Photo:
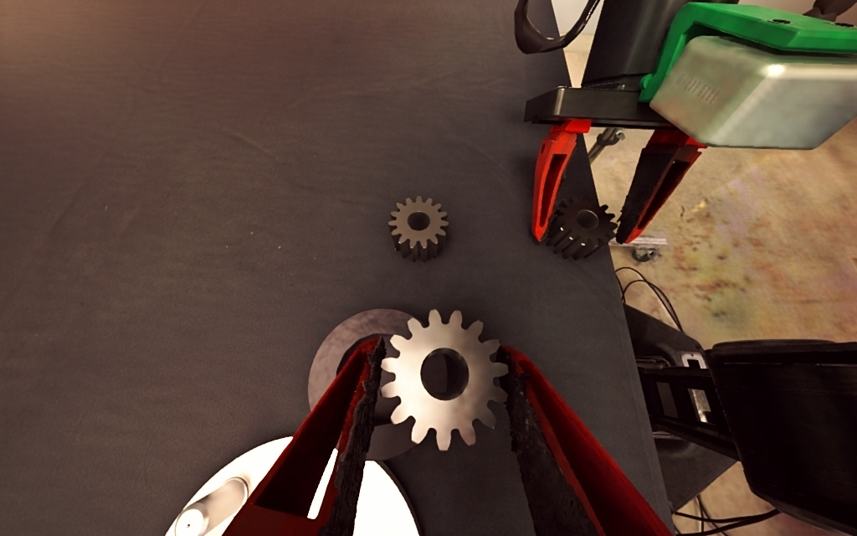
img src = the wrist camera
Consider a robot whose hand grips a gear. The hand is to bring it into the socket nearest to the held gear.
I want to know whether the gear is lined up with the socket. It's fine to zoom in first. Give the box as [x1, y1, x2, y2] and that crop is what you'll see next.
[230, 176, 590, 536]
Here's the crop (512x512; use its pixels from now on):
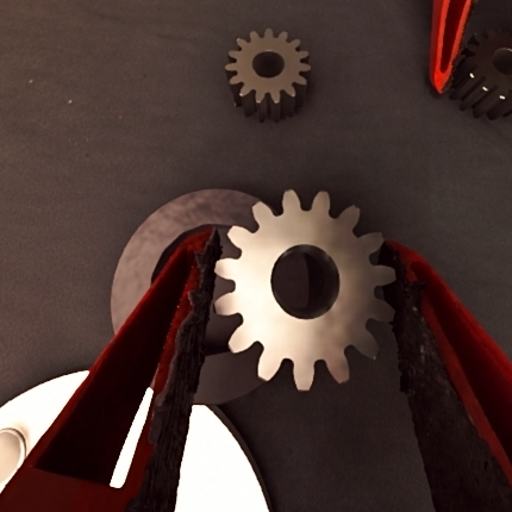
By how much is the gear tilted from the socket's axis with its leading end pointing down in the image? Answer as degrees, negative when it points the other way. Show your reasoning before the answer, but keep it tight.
Leading end at (298, 279)
20 mm back along its center line: (303, 280)
If it were straight, that would be at (303, 280)
The difference has a component of 0.1 px up in the image
At about 4.51 px/mm, that's 0.1 / 4.51 = 0.0 mm
Its tail end leans asin(0.0 / 20) = 0° that way
So: 0
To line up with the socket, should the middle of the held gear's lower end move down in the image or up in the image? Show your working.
Leading end at (298, 279), socket at (210, 285)
Gap along the axis ≈ 26.5 mm
Pushed straight in, it lands at (294, 277)
Its miss has a component of 7.8 px up in the image
Scale that way ≈ 3.02 px/mm
Offset = 7.8 / 3.02 = 2.6 mm
So: down
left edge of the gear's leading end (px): (225, 279)
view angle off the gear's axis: 3°
